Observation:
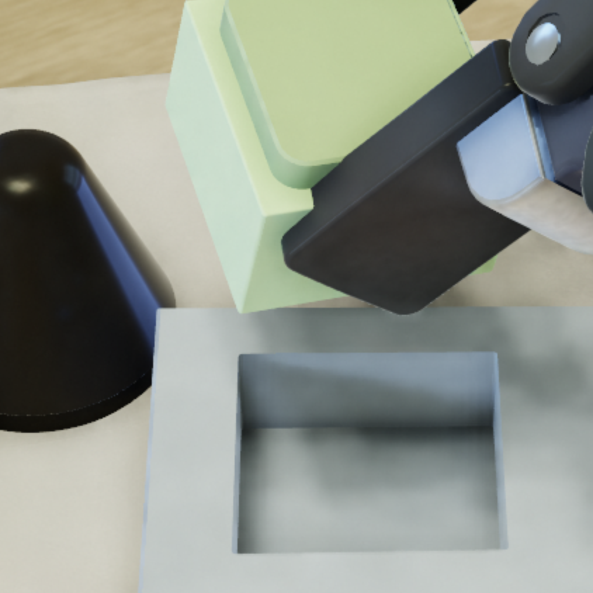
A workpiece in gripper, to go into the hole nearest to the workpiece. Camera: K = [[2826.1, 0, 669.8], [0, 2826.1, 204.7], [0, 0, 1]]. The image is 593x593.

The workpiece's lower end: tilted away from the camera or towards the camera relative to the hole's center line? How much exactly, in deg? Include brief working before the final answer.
If it were straight, the workpiece would be seen about 47° from end-on
It's seen about 39° from end-on
Its back end leans 47 - 39 = 8° towards the camera, so its lower end points away from the camera
Final answer: Away, 8°
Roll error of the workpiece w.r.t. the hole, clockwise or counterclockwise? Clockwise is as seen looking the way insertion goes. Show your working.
Across its lower end, its midline runs from (200, 207) to (450, 169)
Matched to the hole, that would run from (195, 172) to (457, 202)
So it's rolled about 18° counterclockwise
Final answer: Counterclockwise
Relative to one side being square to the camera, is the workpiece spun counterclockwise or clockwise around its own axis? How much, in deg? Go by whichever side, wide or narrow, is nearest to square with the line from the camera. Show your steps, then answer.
Across its lower end, its midline runs from (200, 207) to (450, 169)
Square to the camera, that would run from (198, 153) to (456, 221)
So it's rolled about 29° counterclockwise
Final answer: Counterclockwise, 29°
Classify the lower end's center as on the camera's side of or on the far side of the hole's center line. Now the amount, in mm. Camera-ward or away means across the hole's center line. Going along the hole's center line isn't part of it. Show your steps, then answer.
Lower end at (328, 187), hole at (369, 448)
Gap along the axis ≈ 32.2 mm
Pushed straight in, it lands at (329, 370)
Its miss has a component of 78.5 px away from the camera
Scale that way ≈ 5.83 px/mm
Offset = 78.5 / 5.83 = 13.5 mm
Final answer: Far side, 13.5 mm
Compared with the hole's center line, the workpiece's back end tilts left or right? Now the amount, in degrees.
Right, 10°
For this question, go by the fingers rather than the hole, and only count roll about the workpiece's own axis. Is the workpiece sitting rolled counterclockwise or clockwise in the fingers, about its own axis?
Counterclockwise
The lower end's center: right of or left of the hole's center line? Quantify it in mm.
Left, 5.1 mm
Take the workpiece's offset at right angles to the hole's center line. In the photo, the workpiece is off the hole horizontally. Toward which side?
The left side
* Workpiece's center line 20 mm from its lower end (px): (355, 83)
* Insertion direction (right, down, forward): [-0.08, 0.73, 0.68]
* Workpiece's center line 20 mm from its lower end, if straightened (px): (327, 61)
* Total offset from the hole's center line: 14.4 mm
